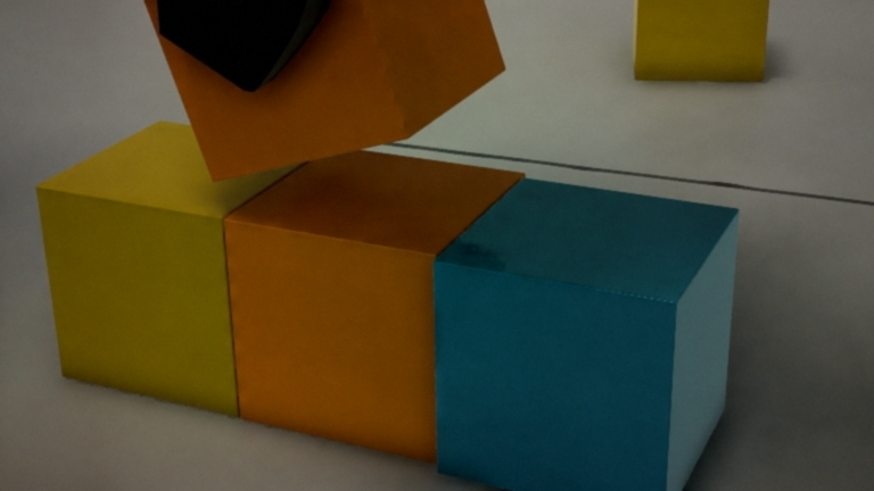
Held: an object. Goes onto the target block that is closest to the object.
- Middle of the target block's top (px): [379, 194]
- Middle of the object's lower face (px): [363, 125]
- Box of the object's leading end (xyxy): [212, 70, 507, 183]
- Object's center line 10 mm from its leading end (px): [344, 71]
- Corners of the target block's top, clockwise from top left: [221, 218], [332, 144], [527, 172], [437, 255]
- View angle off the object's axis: 80.9 degrees
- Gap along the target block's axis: 12.8 mm
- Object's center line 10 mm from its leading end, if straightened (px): [361, 70]
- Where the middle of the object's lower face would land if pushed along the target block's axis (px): [366, 193]
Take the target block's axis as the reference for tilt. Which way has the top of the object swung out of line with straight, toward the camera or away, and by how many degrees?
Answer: Away from the camera, 9.2°
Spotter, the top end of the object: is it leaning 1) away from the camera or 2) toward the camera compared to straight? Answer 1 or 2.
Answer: 1
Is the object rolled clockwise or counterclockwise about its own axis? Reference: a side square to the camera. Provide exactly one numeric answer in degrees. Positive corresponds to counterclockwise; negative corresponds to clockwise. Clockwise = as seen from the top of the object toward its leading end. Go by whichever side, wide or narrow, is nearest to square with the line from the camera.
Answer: -32.8
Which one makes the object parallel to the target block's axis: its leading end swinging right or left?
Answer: Left
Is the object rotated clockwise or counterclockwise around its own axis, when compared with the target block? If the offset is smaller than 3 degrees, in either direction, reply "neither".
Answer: neither
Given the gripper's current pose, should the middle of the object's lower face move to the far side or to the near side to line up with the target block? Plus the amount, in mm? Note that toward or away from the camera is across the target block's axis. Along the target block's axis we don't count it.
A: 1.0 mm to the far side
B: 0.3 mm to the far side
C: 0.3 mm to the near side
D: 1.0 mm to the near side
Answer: D
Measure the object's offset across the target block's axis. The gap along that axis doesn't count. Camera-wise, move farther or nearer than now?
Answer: Nearer
